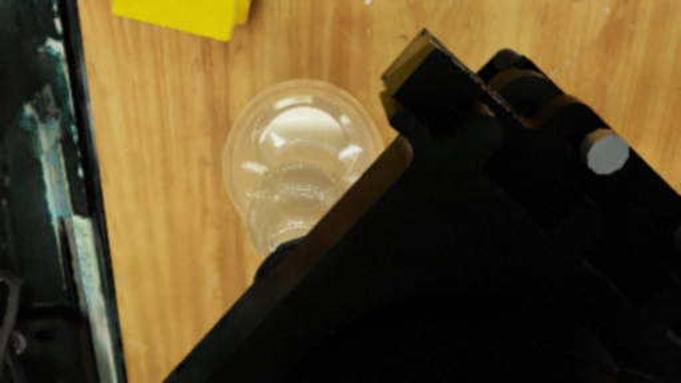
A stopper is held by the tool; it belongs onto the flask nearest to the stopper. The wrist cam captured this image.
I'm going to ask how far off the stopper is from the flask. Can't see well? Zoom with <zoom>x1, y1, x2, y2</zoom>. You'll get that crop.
<zoom>210, 120, 390, 300</zoom>
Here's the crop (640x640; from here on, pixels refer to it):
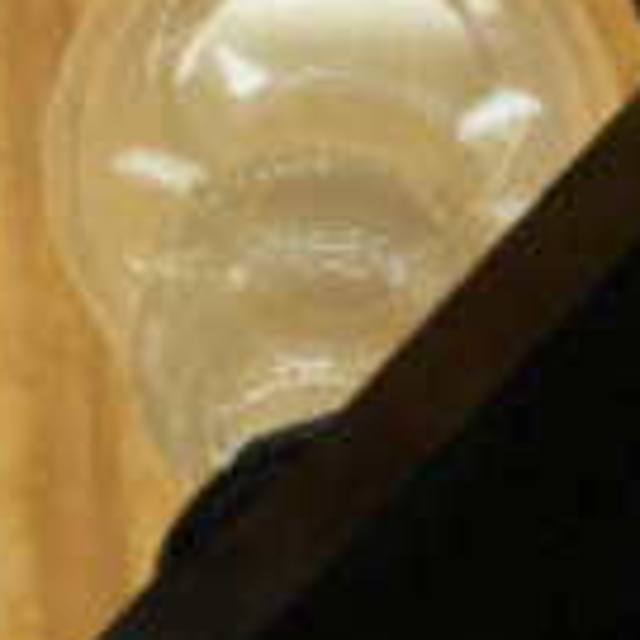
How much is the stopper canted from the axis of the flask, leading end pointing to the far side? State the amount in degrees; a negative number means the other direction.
-6.5
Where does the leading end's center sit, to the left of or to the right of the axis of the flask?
left
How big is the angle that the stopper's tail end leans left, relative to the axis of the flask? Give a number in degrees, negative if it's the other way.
+0.6
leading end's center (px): (319, 313)
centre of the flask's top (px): (343, 253)
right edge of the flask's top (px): (472, 249)
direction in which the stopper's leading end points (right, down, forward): [-0.06, -0.44, 0.90]
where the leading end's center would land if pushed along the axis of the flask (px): (318, 247)
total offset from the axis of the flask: 2.9 mm
